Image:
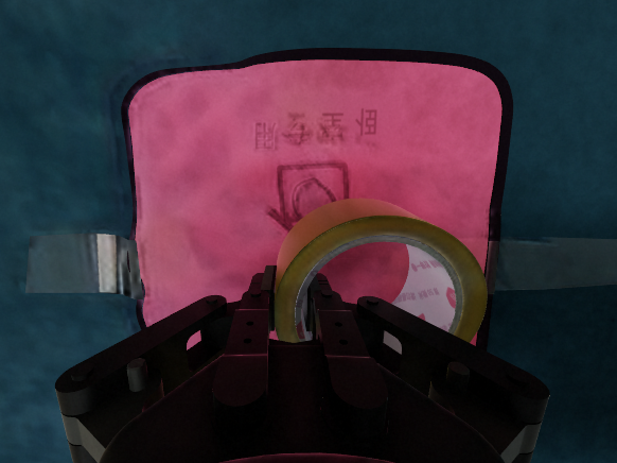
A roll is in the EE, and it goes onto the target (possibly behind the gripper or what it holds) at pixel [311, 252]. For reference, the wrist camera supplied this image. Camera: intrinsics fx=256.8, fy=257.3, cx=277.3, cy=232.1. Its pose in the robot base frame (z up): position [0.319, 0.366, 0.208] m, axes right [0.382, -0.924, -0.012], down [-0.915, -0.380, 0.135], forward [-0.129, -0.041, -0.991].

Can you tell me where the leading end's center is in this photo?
[353, 269]
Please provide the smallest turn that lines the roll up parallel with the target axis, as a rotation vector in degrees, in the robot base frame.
[-3, 9, 0]
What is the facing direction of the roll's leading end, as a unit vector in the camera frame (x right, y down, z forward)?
[0.02, -0.29, 0.96]
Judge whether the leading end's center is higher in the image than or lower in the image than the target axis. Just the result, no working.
lower
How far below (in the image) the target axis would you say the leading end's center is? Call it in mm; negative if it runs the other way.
4
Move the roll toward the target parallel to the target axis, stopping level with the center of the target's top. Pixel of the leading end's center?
[340, 257]
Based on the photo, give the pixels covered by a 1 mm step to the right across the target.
1.2
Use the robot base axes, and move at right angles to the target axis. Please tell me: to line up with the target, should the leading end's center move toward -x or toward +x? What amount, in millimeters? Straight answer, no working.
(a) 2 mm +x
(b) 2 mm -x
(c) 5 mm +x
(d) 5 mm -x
d
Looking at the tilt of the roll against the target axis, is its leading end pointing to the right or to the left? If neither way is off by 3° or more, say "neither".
neither
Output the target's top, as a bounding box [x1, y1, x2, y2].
[121, 55, 509, 413]
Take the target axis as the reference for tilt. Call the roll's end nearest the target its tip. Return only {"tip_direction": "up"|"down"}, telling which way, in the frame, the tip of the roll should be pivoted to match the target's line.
{"tip_direction": "down"}
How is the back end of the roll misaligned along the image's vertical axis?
Tilted down
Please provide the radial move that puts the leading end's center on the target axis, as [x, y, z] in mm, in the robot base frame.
[-5.2, 23.8, 0.0]
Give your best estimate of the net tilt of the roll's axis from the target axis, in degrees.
9°
